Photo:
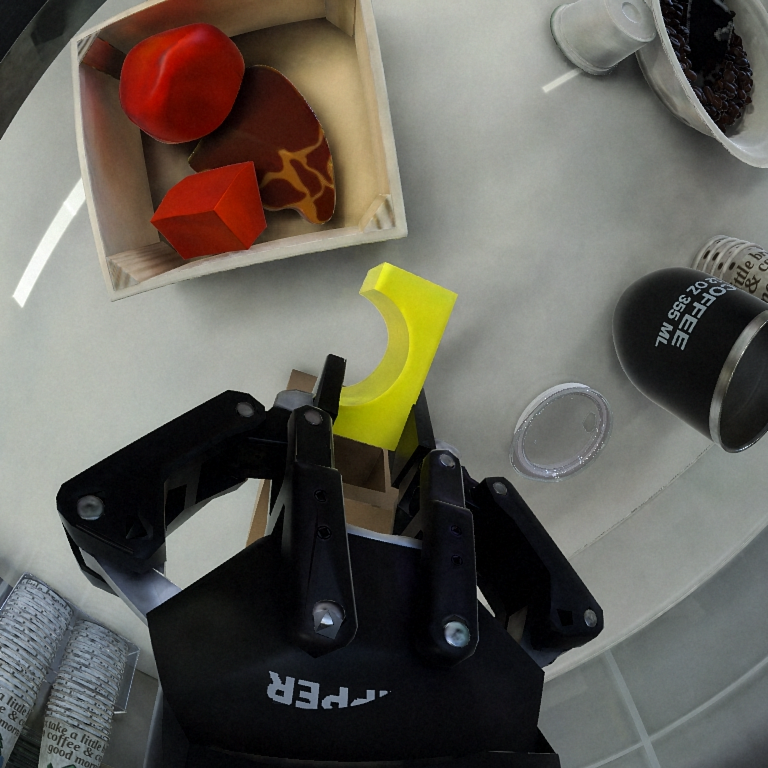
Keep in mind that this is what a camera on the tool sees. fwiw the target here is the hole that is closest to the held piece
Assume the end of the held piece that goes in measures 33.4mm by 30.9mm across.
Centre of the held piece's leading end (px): (354, 430)
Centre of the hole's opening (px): (354, 461)
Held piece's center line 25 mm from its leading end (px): (378, 370)
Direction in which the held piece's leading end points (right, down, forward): [-0.37, 0.93, 0.08]
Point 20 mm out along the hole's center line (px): (370, 425)
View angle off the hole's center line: 56°
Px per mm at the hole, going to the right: 2.2
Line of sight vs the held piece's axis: 78°
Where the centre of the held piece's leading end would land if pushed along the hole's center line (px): (336, 472)
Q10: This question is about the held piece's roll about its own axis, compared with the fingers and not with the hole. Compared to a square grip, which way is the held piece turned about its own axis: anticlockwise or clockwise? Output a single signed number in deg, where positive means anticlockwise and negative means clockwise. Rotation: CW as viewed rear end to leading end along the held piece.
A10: 2
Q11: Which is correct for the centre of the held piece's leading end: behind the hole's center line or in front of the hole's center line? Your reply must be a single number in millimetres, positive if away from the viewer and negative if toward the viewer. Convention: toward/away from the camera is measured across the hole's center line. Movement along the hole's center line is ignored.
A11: -13.0
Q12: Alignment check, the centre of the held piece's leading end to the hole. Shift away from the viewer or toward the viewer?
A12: Away
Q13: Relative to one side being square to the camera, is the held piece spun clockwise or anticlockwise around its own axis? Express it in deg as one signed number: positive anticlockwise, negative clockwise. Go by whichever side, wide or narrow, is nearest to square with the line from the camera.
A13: 14
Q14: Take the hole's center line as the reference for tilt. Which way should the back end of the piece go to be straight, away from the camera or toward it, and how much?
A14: Toward the camera, 17 degrees.
